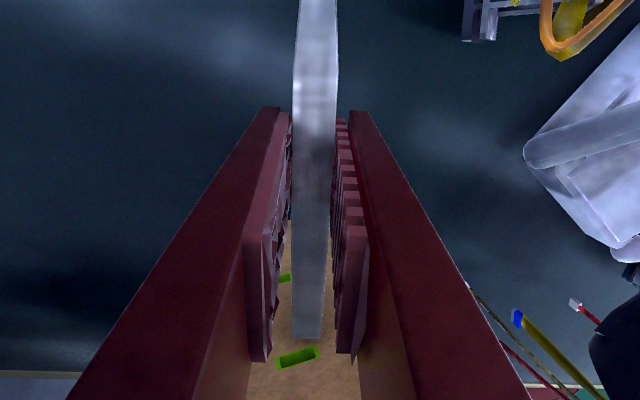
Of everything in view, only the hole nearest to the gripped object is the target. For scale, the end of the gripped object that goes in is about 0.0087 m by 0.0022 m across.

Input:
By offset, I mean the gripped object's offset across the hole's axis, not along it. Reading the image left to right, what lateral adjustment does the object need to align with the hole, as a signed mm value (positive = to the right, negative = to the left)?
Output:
-3.7 mm
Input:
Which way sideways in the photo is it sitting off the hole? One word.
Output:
right
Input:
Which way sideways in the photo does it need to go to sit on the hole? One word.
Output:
left
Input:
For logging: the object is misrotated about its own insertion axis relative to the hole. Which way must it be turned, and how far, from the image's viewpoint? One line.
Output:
counterclockwise 15 degrees
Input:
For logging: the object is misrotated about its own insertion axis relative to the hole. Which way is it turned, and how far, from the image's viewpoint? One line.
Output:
clockwise 15 degrees
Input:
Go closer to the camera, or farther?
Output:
Closer.
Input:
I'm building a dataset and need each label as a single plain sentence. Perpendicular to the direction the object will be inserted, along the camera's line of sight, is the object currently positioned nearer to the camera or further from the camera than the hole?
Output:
It is positioned further from the camera.
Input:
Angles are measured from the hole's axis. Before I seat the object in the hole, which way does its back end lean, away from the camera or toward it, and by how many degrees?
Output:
Toward the camera, by 3 degrees.
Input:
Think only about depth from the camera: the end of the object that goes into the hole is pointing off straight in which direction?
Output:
Away from the camera
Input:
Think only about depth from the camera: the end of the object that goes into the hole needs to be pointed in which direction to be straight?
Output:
Toward the camera
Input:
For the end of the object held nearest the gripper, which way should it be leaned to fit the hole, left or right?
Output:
left
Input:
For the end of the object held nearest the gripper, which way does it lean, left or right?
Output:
right
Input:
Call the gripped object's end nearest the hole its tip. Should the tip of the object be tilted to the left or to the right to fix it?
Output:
The tip should be tilted to the right.
